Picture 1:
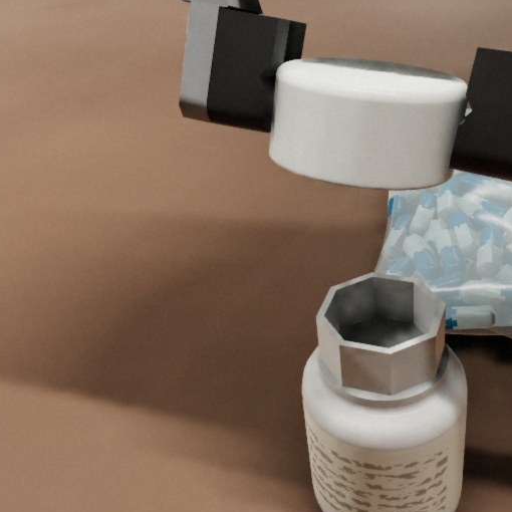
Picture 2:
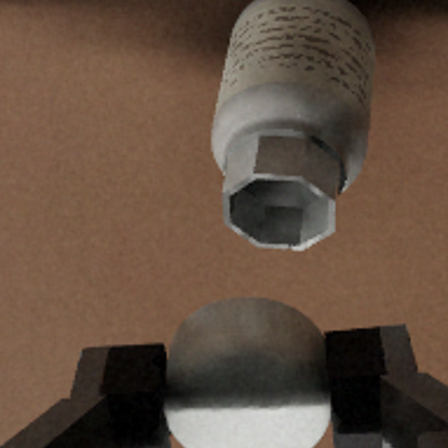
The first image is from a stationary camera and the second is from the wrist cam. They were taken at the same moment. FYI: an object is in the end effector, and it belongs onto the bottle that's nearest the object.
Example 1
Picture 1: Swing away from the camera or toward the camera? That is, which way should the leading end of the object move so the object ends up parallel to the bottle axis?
Away

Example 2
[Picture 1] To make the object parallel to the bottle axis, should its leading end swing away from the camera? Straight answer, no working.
Yes

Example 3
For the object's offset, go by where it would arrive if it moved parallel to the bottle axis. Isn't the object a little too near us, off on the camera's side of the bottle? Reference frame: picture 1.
Yes

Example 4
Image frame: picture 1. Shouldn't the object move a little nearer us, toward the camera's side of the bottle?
No

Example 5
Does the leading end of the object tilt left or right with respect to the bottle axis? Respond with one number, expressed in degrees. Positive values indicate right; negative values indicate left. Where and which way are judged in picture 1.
-10.4

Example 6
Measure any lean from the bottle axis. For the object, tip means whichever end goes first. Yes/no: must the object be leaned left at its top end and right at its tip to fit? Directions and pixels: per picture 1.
yes

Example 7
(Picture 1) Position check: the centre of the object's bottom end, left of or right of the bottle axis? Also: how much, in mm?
Left, 2.7 mm
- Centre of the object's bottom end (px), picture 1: (359, 162)
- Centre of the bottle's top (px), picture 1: (380, 310)
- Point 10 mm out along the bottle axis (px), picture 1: (379, 267)
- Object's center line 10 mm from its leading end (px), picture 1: (368, 100)
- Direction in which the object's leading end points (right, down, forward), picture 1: [-0.07, 0.91, 0.41]
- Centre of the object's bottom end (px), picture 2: (248, 358)
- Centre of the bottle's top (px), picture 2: (278, 213)
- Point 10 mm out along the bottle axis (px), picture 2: (273, 252)
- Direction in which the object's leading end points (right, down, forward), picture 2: [0.03, -0.59, 0.81]
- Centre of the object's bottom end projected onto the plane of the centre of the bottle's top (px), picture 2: (269, 222)
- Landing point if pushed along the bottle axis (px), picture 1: (366, 318)

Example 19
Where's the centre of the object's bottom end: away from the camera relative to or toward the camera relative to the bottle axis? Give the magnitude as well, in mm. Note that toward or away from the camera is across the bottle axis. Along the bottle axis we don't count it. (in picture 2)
Away, 3.1 mm

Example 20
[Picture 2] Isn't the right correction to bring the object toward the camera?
Yes
